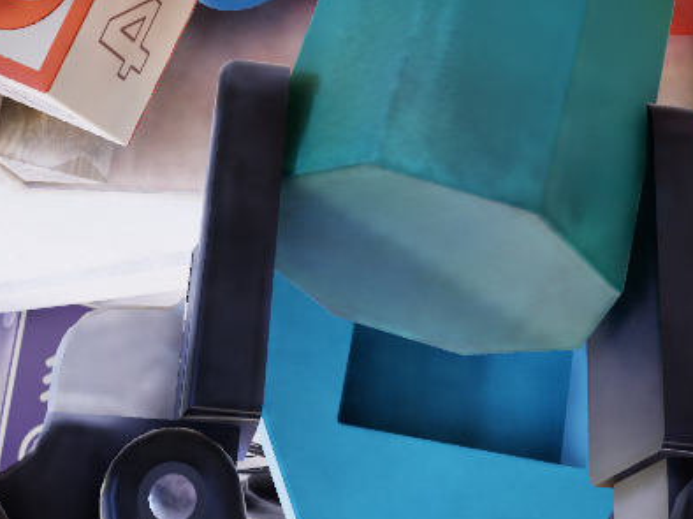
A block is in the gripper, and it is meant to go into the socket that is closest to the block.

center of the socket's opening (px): [479, 322]
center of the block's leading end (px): [435, 198]
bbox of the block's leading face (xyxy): [319, 54, 538, 361]
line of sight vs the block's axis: 28.7°
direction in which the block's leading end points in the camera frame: [-0.13, 0.51, 0.85]
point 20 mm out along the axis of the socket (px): [498, 298]
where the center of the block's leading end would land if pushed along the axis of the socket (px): [385, 309]
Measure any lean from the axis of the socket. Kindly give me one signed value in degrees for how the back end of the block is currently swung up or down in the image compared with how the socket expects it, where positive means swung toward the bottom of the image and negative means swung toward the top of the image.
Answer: -10.3°
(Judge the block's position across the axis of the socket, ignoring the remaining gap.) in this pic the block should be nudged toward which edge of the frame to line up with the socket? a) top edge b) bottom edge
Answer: b
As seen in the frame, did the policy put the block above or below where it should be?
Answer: Above
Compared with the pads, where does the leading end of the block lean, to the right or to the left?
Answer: right
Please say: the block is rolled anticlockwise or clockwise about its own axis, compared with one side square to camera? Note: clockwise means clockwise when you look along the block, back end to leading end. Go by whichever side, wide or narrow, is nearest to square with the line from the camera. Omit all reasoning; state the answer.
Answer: anticlockwise
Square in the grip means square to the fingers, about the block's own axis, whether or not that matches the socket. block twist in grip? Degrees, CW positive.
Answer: +13.8°
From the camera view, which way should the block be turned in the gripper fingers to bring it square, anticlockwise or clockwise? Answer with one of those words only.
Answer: anticlockwise
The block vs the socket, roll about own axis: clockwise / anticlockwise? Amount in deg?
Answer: 6.5° clockwise
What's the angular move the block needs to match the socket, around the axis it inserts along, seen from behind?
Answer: 6.5 degrees counterclockwise
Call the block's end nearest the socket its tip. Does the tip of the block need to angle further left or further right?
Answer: Further right
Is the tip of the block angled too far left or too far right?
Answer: Too far left
